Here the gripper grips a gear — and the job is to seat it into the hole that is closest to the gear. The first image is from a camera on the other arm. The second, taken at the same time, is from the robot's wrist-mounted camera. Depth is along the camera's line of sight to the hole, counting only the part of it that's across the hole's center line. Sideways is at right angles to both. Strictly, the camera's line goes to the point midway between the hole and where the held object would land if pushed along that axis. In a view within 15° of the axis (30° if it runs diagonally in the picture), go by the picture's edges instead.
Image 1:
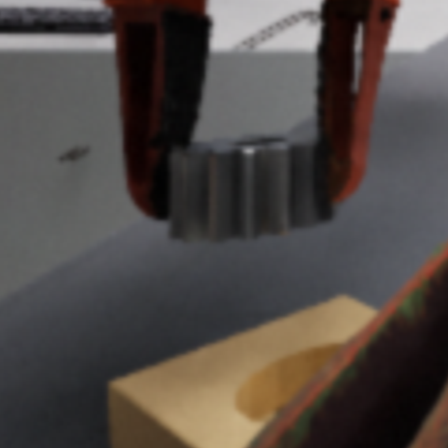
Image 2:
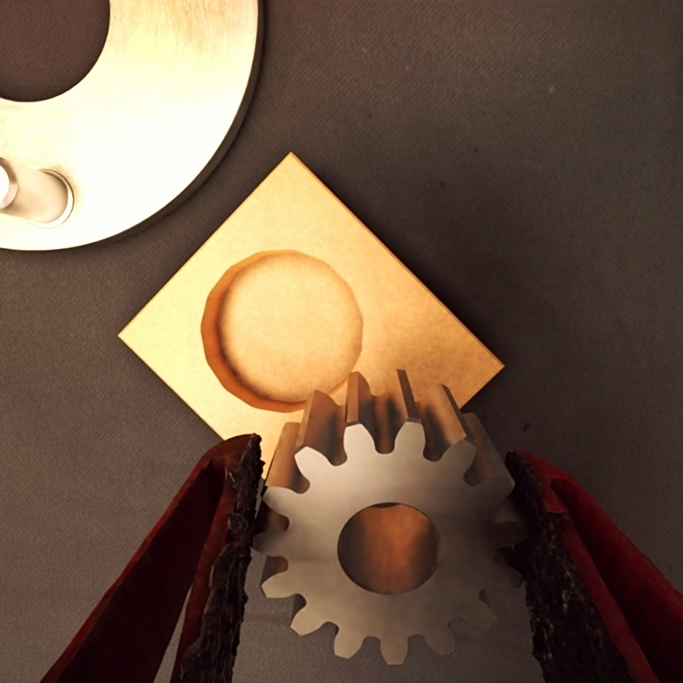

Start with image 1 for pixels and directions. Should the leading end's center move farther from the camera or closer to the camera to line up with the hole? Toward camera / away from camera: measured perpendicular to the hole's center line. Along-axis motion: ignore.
Closer
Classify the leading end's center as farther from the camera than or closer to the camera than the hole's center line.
Farther
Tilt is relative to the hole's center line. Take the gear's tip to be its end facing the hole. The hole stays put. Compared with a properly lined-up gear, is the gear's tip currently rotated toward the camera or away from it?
The tip is rotated 9.1° toward the camera.
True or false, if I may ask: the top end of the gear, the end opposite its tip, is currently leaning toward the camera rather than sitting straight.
False
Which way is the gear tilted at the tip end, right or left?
Left
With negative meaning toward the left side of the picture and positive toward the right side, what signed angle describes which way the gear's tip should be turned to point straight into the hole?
+1.5°
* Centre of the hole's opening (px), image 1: (324, 379)
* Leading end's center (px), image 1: (256, 225)
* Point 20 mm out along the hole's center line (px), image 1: (323, 314)
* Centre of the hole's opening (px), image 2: (281, 331)
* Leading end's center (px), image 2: (381, 471)
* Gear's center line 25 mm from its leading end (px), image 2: (389, 548)
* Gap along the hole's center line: 38.0 mm
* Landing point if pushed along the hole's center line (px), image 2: (379, 426)
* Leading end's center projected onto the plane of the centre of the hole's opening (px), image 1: (260, 343)
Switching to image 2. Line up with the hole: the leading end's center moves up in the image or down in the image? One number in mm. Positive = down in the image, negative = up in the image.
-24.8
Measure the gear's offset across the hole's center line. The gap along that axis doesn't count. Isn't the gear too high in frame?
No
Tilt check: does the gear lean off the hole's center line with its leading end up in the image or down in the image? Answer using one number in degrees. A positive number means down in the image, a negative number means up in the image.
-9.1
